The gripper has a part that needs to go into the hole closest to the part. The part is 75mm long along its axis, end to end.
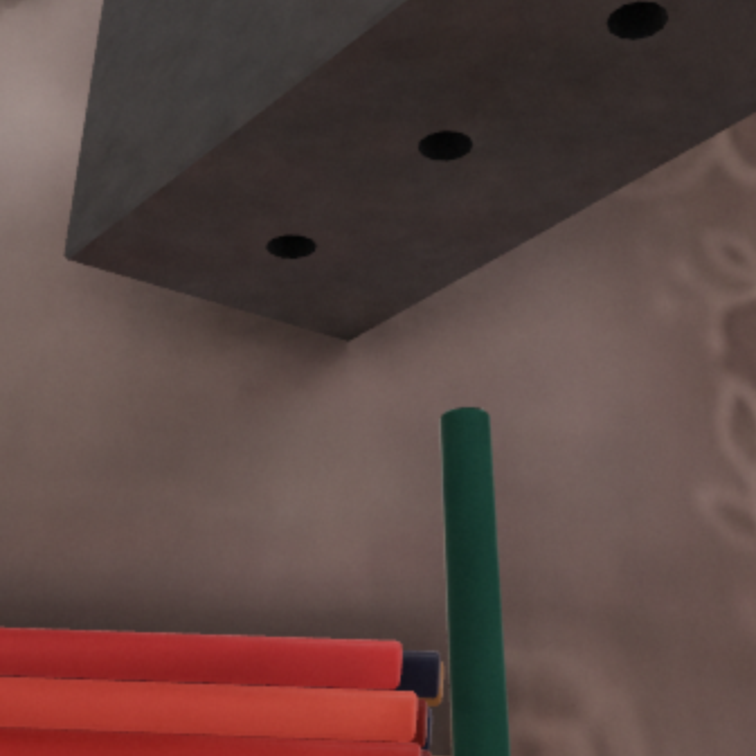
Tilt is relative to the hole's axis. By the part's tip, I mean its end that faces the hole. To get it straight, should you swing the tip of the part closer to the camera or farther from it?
farther
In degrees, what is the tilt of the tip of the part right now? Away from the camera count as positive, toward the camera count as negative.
-5°
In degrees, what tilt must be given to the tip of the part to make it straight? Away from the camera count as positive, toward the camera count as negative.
+5°
